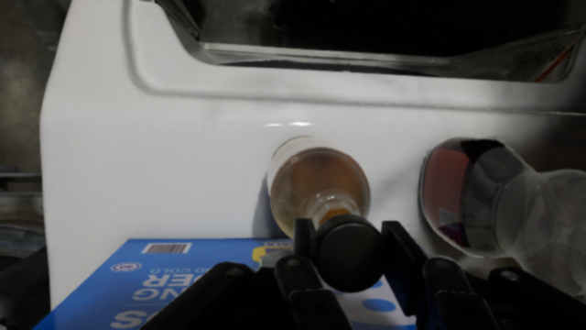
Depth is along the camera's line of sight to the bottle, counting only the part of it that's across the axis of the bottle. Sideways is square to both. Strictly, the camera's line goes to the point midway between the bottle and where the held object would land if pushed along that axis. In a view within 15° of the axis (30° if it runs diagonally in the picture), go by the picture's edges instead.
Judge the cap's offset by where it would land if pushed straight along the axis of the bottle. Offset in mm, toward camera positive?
3.0 mm
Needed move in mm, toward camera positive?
-3.0 mm
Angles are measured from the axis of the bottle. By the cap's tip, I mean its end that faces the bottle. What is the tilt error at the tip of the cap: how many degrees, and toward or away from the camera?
5° away from the camera
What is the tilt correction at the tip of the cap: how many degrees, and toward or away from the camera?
5° toward the camera
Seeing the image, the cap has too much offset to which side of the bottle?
The left
